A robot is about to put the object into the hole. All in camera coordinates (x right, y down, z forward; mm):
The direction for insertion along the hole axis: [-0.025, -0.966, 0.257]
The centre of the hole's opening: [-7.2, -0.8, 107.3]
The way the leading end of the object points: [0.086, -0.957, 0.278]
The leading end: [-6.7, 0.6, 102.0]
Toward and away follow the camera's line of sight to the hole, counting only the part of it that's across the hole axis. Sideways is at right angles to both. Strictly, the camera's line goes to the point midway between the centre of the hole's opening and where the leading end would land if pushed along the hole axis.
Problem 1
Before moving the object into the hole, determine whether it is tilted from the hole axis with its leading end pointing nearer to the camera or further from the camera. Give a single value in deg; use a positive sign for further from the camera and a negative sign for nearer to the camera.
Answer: 1
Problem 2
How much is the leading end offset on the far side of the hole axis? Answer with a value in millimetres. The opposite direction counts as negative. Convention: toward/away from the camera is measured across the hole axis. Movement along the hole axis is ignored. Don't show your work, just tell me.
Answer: -4.7
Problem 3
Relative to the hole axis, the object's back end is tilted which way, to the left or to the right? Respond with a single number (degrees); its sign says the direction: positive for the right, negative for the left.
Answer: -6
